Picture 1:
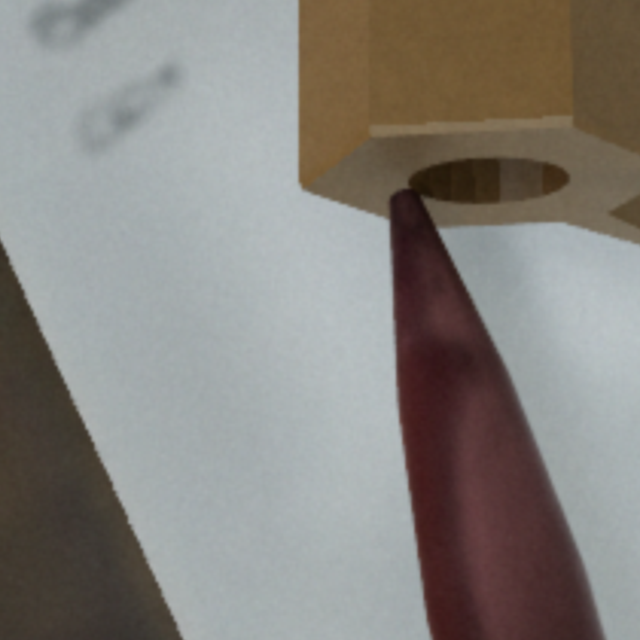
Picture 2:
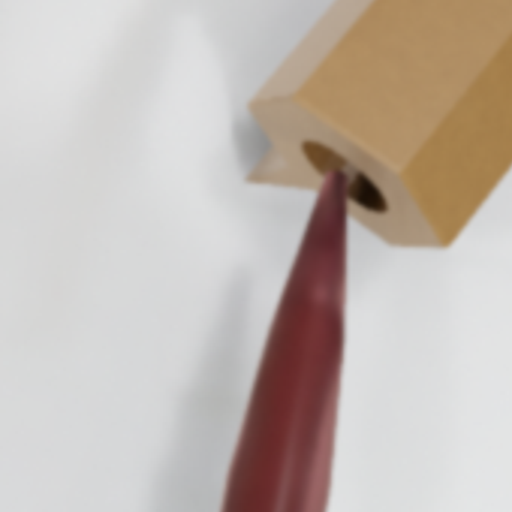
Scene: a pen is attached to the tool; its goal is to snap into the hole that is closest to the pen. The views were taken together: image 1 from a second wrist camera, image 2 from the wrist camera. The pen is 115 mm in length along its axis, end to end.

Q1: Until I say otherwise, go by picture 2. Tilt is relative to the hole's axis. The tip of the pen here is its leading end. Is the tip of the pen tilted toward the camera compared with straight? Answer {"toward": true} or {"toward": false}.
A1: {"toward": false}
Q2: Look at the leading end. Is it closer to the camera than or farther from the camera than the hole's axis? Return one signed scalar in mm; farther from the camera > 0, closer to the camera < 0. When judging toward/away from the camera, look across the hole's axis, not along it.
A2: -6
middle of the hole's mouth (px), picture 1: [488, 181]
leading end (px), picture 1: [402, 193]
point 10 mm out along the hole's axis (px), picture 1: [492, 334]
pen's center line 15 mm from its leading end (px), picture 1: [451, 381]
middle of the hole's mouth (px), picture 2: [344, 177]
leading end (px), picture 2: [337, 169]
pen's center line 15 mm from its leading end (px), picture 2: [309, 323]
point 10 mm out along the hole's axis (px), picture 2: [280, 255]
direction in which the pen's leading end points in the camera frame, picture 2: [0.19, -0.94, 0.27]
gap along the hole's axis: 2 mm
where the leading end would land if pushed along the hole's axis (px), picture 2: [348, 156]
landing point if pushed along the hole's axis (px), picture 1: [402, 169]
